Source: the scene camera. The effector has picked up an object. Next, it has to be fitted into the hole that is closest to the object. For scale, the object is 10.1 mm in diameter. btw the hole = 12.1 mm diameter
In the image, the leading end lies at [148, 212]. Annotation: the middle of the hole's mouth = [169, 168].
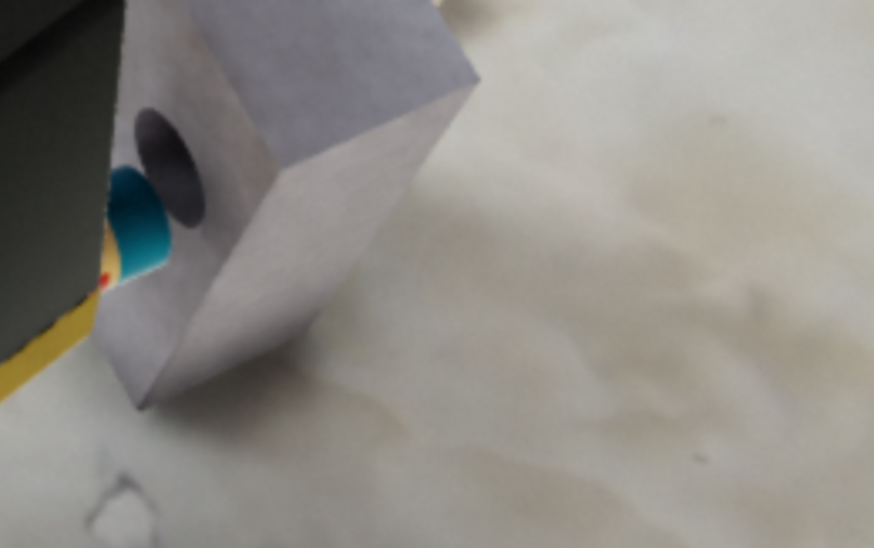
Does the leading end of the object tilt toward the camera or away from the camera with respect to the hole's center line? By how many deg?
away, 3°
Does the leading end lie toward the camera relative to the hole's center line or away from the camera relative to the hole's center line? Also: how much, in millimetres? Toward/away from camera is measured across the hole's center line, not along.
toward, 1.1 mm
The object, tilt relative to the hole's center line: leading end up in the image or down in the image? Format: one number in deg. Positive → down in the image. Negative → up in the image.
2
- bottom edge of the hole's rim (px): [196, 228]
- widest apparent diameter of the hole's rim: 130 px
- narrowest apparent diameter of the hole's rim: 50 px
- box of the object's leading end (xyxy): [119, 161, 178, 264]
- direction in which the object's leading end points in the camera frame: [0.81, -0.34, 0.48]
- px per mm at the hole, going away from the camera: 4.1
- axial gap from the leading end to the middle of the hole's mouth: 4.2 mm
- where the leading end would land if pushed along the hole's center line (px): [186, 195]
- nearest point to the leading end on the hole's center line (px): [131, 185]
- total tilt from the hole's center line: 3°
